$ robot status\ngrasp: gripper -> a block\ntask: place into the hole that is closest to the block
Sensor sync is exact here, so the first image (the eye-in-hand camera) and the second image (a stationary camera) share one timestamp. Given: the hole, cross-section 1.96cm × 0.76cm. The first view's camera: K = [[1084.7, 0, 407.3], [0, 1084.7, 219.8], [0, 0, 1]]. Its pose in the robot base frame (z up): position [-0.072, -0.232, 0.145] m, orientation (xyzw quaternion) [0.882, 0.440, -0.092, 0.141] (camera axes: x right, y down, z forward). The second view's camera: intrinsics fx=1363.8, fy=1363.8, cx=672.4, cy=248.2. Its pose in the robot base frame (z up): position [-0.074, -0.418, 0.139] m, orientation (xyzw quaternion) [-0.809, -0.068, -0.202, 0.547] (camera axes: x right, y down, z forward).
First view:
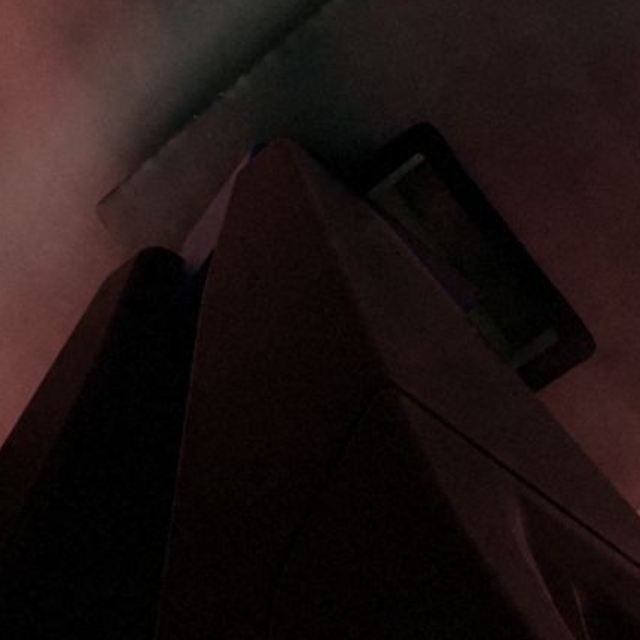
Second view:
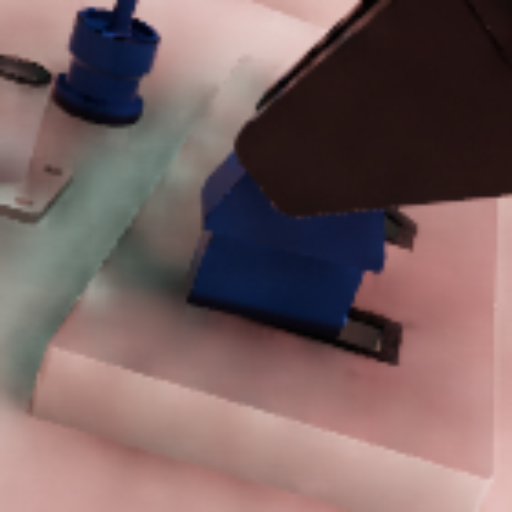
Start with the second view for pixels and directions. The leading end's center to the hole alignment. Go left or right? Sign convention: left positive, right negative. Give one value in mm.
-5.2

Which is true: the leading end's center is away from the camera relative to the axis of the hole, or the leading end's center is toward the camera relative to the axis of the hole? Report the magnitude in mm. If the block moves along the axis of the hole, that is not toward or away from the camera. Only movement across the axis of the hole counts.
4.3 mm toward

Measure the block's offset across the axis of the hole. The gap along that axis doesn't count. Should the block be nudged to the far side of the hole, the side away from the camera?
Yes

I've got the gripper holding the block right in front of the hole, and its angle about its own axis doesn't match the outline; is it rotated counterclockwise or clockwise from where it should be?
It's rotated 13° counterclockwise from where it should be.

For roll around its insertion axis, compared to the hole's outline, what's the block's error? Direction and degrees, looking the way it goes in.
Counterclockwise 13°
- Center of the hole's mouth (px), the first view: (455, 270)
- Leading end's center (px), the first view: (376, 250)
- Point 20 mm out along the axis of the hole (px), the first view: (380, 334)
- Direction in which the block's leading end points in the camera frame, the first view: [0.27, -0.18, 0.94]
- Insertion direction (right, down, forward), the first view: [0.29, -0.17, 0.94]
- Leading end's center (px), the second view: (262, 308)
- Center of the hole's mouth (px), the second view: (307, 314)
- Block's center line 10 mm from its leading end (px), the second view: (289, 237)
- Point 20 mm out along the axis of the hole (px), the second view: (359, 174)
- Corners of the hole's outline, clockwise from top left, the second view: (235, 276), (385, 325), (380, 352), (223, 302)
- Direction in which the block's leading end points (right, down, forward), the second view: [-0.41, 0.86, 0.31]
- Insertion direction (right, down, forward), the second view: [-0.40, 0.86, 0.32]
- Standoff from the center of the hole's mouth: 1.0 mm
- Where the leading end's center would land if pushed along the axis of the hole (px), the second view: (260, 315)
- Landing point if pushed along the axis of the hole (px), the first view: (380, 248)
